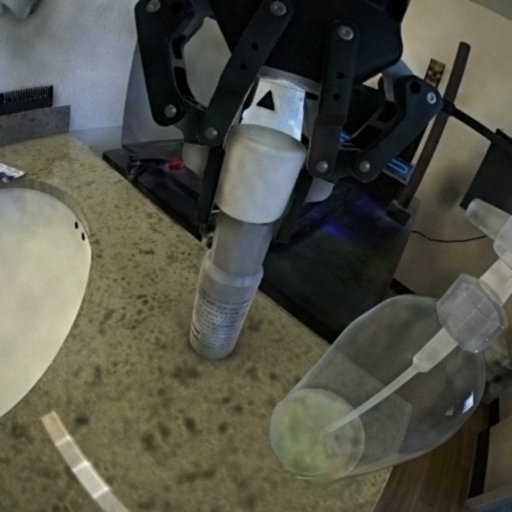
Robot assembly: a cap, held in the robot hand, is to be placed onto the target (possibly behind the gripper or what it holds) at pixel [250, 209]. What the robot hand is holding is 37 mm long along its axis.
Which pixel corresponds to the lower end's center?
[247, 203]

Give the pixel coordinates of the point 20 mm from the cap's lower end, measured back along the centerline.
[258, 168]

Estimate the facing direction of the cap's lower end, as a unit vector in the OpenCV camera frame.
[-0.26, 0.69, 0.68]

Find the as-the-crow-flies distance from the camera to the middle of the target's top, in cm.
13.0 cm

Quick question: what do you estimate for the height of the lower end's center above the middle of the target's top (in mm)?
2.8

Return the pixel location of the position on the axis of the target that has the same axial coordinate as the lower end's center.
[251, 204]

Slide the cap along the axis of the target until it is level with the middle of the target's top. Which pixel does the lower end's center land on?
[246, 208]

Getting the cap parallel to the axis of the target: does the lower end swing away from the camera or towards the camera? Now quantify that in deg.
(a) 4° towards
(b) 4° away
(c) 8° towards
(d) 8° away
c

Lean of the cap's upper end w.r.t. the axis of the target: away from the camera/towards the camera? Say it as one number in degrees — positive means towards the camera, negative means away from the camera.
+8

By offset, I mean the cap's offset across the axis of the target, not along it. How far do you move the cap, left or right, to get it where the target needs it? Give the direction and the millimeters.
2.1 mm right

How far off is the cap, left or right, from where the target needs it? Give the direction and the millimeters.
2.1 mm left
